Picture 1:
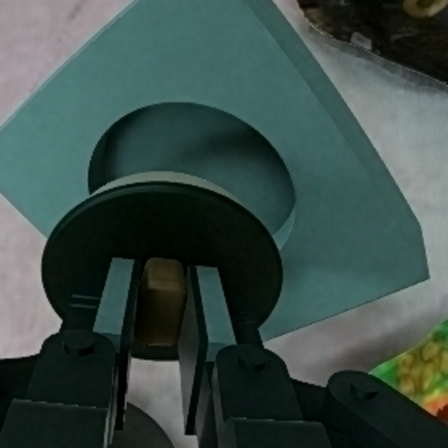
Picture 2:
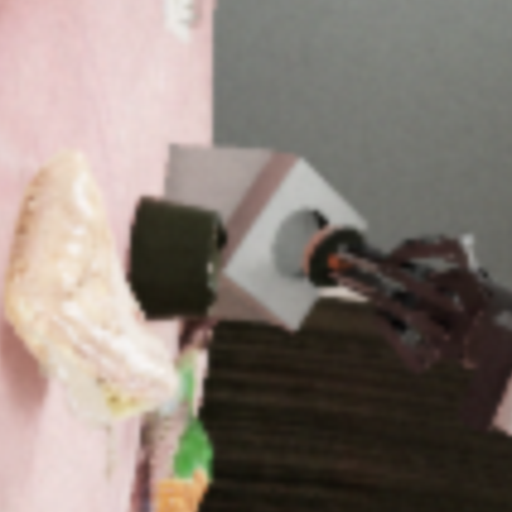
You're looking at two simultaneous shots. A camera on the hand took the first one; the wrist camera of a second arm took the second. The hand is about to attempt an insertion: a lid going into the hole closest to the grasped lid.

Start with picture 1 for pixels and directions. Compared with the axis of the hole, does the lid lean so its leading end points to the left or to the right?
Left
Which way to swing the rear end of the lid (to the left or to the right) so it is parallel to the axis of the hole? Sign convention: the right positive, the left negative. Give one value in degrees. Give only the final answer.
-13
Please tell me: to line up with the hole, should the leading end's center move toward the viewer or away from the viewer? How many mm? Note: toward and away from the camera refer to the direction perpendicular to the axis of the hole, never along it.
0.9 mm away
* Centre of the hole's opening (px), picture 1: [187, 201]
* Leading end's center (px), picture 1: [163, 251]
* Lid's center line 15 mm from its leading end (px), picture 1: [160, 292]
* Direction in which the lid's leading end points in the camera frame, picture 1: [-0.01, -0.72, 0.70]
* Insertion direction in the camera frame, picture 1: [0.22, -0.68, 0.70]
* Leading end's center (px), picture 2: [326, 250]
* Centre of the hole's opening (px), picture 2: [302, 244]
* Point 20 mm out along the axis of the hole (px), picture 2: [319, 250]
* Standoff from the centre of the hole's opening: 26.5 mm
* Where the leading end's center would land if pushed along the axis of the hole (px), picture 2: [303, 243]
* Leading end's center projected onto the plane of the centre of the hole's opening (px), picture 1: [186, 197]
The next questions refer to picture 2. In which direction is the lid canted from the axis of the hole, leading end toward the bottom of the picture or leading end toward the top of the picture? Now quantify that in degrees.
12 deg up
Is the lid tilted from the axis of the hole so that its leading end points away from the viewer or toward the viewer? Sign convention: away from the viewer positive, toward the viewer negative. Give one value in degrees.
-5
